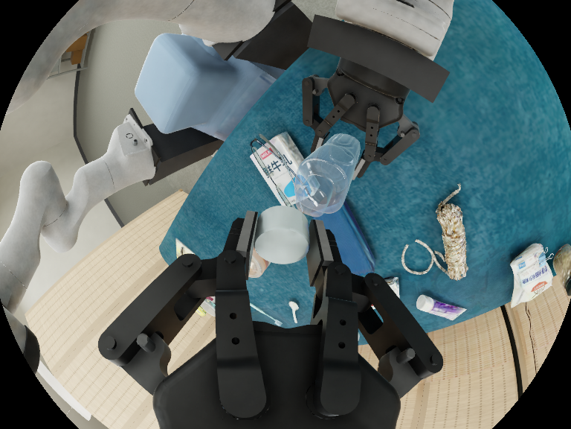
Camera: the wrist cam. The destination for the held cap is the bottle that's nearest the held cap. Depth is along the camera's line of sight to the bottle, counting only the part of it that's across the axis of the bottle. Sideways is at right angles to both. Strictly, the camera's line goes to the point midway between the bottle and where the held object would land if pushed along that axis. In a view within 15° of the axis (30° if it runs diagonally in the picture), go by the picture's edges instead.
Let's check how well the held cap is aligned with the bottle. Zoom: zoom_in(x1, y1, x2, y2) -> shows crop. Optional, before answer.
zoom_in(230, 150, 360, 280)
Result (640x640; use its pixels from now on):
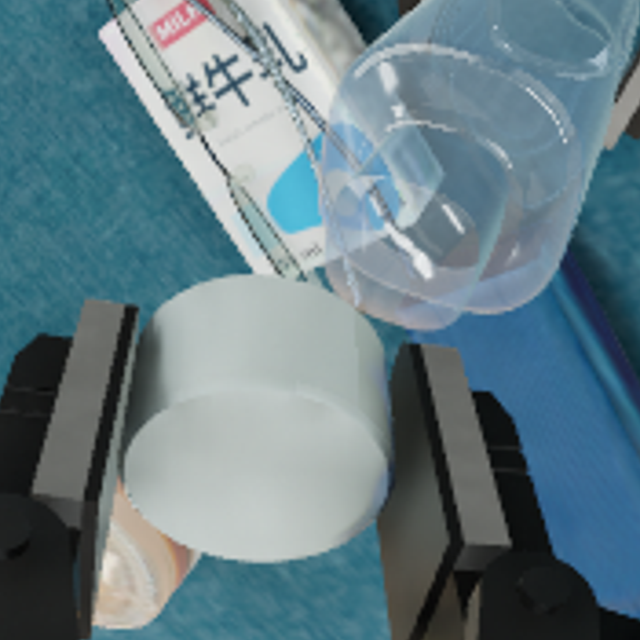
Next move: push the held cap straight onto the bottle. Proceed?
No. Tilt the held cap's back end 24° left, pivoting on its leading end. Shift the held cap 6.2 mm right and 3.7 mm towards the camera. Then slide it straight on.
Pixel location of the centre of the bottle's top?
[398, 255]
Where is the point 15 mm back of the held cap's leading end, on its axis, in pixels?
[256, 463]
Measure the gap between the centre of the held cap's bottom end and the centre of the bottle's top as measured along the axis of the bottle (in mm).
38.0 mm
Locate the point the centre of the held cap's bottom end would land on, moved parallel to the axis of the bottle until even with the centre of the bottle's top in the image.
[356, 249]
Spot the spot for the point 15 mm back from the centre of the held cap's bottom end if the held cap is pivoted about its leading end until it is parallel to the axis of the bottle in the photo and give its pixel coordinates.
[210, 442]
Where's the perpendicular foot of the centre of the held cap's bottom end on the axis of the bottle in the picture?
[311, 386]
